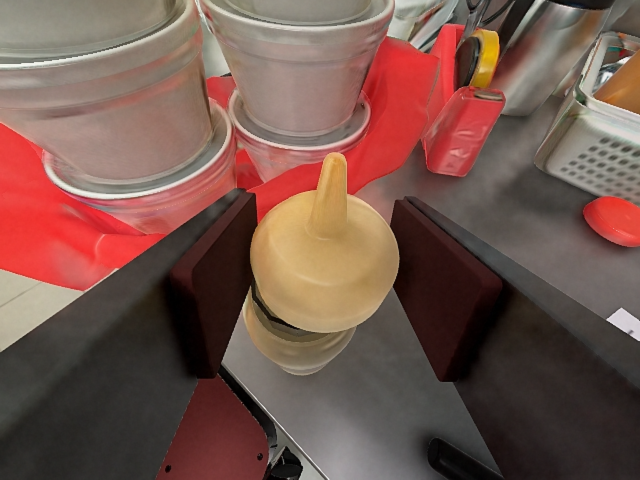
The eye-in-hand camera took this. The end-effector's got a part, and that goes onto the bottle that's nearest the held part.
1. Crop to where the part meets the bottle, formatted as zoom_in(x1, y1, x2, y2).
zoom_in(140, 80, 470, 410)
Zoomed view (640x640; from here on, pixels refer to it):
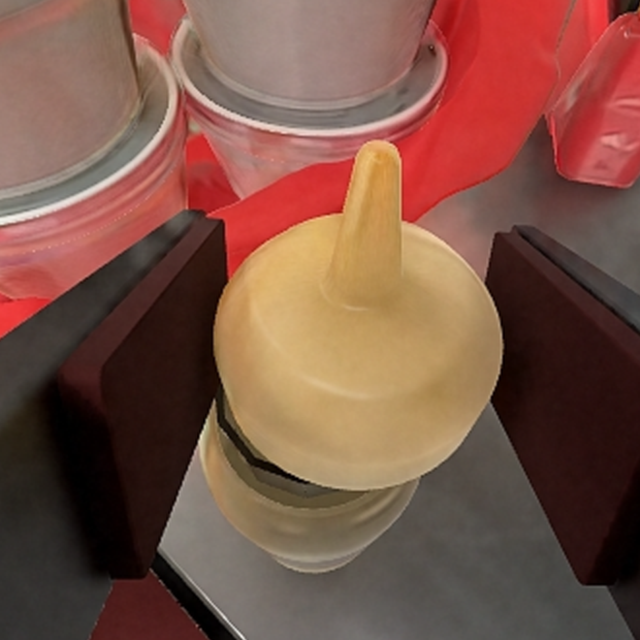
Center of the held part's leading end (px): [354, 363]
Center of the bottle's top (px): [314, 378]
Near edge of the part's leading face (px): [349, 493]
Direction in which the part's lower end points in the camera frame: [-0.05, 0.60, 0.80]
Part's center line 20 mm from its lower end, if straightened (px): [364, 298]
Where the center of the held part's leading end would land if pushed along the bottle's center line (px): [351, 380]
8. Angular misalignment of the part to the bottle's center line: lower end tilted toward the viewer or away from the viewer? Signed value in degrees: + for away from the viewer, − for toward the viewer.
-6
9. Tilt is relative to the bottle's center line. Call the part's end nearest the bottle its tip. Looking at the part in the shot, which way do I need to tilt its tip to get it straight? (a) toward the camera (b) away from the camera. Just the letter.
b
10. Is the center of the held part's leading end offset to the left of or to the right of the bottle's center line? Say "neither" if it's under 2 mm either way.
Right
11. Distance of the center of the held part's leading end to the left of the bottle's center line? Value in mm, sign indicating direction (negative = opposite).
-6.7
